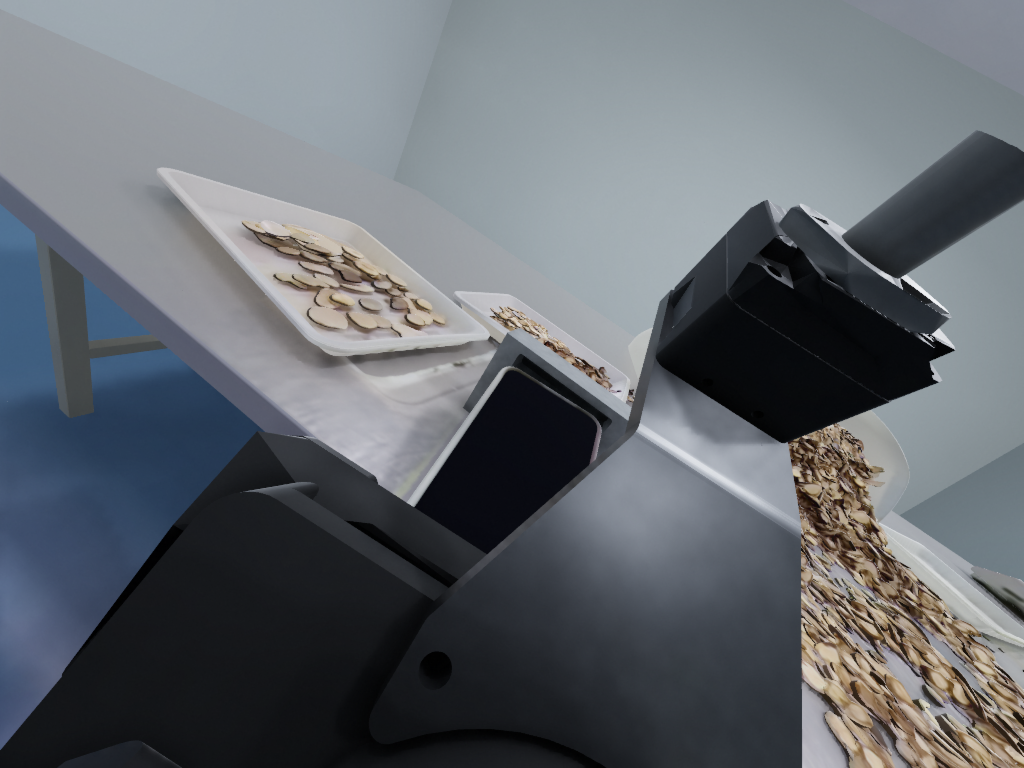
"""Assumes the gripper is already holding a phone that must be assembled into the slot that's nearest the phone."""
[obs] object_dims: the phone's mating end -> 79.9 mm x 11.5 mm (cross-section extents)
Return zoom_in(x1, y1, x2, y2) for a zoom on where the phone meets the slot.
zoom_in(430, 330, 690, 590)
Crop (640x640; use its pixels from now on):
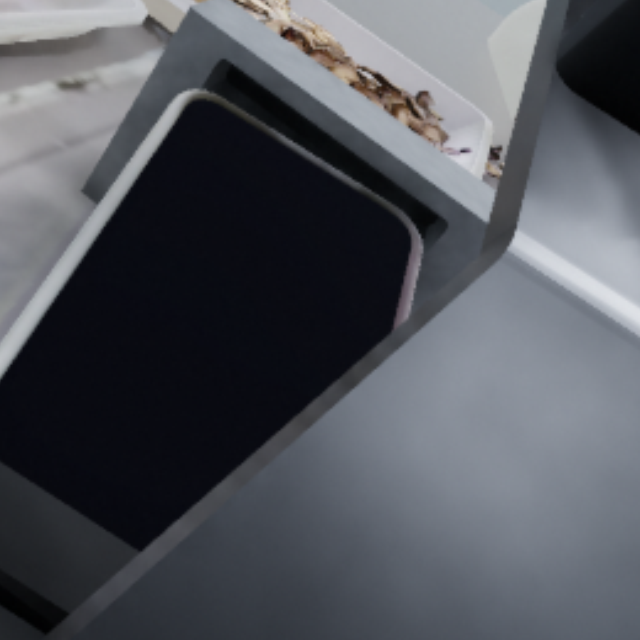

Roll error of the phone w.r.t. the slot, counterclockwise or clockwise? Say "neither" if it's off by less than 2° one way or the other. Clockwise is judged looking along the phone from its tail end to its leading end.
neither

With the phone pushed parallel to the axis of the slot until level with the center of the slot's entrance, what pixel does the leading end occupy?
(310, 150)

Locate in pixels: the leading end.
(302, 161)

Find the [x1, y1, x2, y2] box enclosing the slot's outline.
[197, 55, 451, 259]

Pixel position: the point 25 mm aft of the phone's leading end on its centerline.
(277, 218)

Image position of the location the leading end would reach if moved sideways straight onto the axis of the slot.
(311, 167)

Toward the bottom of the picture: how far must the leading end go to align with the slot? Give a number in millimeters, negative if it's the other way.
2

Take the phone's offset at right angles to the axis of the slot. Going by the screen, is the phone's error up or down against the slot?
The error is up on the screen.

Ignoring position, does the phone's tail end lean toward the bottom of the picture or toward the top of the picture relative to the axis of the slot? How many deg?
19° down

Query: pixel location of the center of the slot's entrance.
(319, 156)

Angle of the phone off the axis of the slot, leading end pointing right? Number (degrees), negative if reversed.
1

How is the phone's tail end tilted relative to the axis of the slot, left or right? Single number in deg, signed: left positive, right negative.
1

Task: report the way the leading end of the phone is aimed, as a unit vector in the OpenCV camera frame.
[0.35, -0.57, 0.74]

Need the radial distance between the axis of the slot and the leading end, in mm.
3
